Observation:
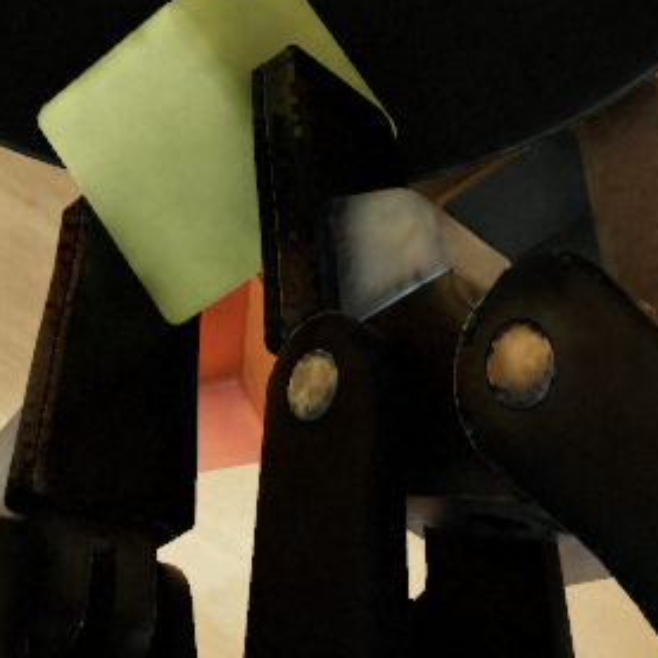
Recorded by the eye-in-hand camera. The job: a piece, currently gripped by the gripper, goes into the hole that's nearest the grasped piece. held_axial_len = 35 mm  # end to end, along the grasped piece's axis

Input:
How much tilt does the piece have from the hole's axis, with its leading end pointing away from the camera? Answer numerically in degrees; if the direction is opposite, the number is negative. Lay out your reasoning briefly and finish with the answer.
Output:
If it were straight, the piece would be seen about 58° from end-on
It's seen about 82° from end-on
Its rear end leans 82 - 58 = 24° further from the camera, so its leading end points nearer to the camera
Answer: -24
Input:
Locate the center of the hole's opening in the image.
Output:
(512, 237)
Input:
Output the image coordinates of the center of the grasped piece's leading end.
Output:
(296, 225)
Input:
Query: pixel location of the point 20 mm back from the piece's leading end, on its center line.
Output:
(215, 110)
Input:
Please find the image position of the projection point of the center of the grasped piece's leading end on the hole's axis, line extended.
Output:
(374, 115)
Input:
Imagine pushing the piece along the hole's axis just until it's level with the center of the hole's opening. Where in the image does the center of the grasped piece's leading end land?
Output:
(447, 342)
